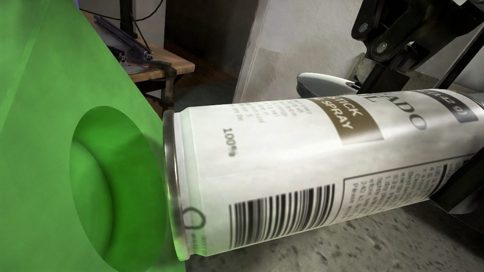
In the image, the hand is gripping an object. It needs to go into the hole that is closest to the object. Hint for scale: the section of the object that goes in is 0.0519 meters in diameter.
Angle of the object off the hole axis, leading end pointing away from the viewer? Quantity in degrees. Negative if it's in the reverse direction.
-12
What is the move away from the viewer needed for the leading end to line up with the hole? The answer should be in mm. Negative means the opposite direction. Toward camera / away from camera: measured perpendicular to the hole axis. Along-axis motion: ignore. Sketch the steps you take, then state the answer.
Leading end at (173,181), hole at (133,183)
Gap along the axis ≈ 11.1 mm
Pushed straight in, it lands at (143,190)
Its miss has a component of 7.2 px away from the viewer
Scale that way ≈ 1.37 px/mm
Offset = 7.2 / 1.37 = 5.3 mm
So: -5.3
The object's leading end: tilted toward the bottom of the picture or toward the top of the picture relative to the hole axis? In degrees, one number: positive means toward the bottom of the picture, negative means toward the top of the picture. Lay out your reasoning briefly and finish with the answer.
Leading end at (173,181)
50 mm back along its center line: (297,161)
If it were straight, that would be at (304,141)
The difference has a component of 19.2 px toward the bottom of the picture
At about 2.55 px/mm, that's 19.2 / 2.55 = 7.5 mm
Its tail end leans asin(7.5 / 50) = 9° that way, so its leading end points toward the top of the picture
So: -9
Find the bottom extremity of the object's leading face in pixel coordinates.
(181,256)
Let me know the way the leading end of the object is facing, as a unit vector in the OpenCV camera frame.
[-0.96, 0.11, -0.26]
